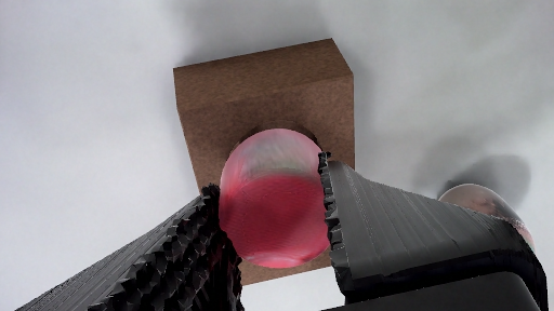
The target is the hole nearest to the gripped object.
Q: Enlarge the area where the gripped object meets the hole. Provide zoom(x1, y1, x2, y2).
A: zoom(110, 1, 420, 311)
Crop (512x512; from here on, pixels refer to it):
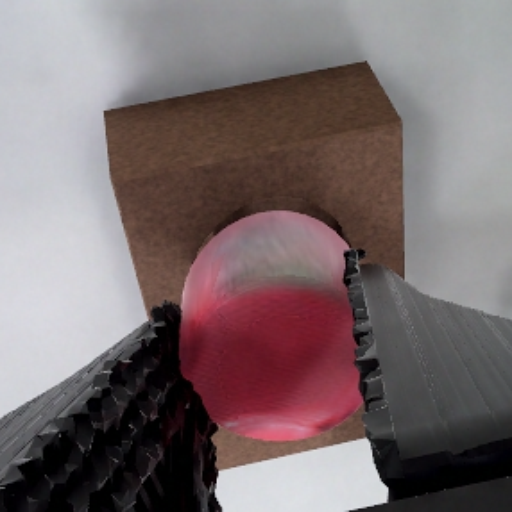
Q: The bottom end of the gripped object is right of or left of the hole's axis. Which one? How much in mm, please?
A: 0.5 mm left
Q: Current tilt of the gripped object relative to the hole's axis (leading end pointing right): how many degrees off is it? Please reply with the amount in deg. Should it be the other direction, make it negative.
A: 7
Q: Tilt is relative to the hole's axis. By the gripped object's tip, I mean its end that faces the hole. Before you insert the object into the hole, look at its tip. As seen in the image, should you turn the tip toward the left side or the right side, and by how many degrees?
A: The left side, 7 degrees
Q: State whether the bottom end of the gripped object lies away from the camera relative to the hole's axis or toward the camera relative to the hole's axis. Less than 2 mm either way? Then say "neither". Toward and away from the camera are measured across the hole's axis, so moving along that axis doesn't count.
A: toward
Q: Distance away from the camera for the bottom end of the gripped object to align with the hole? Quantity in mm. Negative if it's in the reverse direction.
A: 9.4
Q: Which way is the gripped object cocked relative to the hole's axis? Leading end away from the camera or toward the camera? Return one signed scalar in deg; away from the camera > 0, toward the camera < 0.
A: 0
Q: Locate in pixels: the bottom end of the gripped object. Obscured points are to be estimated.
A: (273, 300)
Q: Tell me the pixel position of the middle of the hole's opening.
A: (271, 283)
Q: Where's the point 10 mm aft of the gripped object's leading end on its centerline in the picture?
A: (278, 348)
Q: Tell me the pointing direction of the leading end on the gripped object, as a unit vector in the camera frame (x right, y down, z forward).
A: [-0.07, -0.65, 0.75]
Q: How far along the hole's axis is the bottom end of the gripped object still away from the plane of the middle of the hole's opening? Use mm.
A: 14.3 mm
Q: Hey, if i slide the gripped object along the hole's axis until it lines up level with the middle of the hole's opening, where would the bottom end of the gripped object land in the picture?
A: (256, 243)
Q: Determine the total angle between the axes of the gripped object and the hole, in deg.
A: 7
